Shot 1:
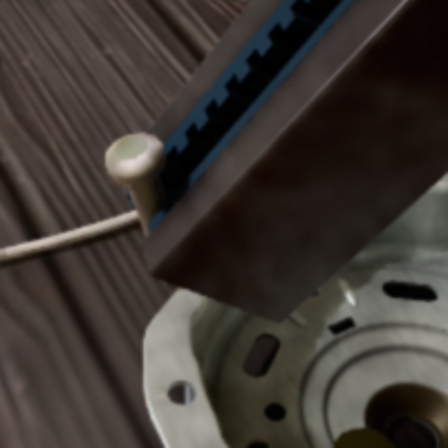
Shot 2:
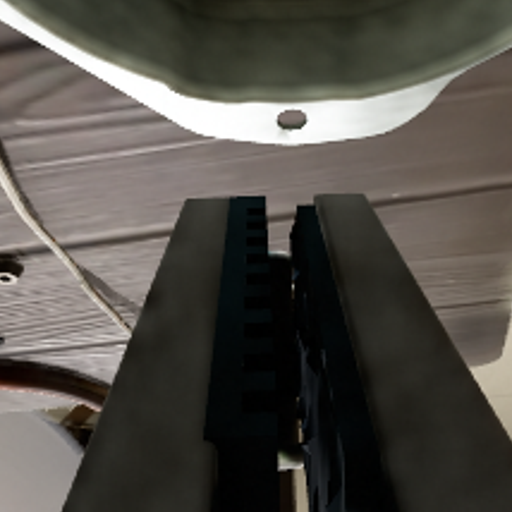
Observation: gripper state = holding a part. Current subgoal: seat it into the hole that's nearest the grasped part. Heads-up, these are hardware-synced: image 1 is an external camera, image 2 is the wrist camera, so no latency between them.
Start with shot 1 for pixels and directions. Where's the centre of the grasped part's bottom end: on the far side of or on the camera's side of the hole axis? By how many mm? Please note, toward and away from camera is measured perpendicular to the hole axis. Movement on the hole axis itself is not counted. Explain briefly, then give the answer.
Shot 1: leading end at (178, 281), hole at (181, 392)
Shot 2: leading end at (275, 253), hole at (291, 119)
Let g be the gap along the axis, d the offset away from shot 1's camera, and s the offset to the right in shot 1
s ≈ -1.5 mm
In shot 1 it looks 15.5 mm out along the axis: 0.6 g + 0.8 d + 0.01 s = 15.5
In shot 2 it looks 16.8 mm out along the axis: 0.74 g - 0.24 d - 0.63 s = 16.8
Solving: g = 22.3 mm, d = 2.7 mm
So: far side, 2.7 mm
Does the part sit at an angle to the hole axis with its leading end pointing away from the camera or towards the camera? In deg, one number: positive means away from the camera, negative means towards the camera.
+5
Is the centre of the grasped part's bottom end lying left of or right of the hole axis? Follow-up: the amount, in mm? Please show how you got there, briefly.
Leading end at (178, 281), hole at (181, 392)
Gap along the axis ≈ 22.2 mm
Pushed straight in, it lands at (172, 377)
Its miss has a component of 9.7 px left
Scale that way ≈ 6.33 px/mm
Offset = 9.7 / 6.33 = 1.5 mm
So: left, 1.5 mm
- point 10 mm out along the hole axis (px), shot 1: (184, 352)
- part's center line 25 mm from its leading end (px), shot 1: (133, 153)
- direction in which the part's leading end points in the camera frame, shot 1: [0.23, 0.62, 0.75]
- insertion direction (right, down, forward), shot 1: [-0.03, 0.69, 0.72]
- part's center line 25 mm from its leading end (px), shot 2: (282, 458)
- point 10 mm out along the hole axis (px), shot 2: (295, 174)
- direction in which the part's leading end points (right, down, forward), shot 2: [-0.03, -0.96, 0.28]
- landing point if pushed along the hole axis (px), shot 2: (270, 123)
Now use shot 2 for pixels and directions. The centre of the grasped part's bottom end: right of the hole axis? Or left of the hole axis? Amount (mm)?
left, 3.1 mm
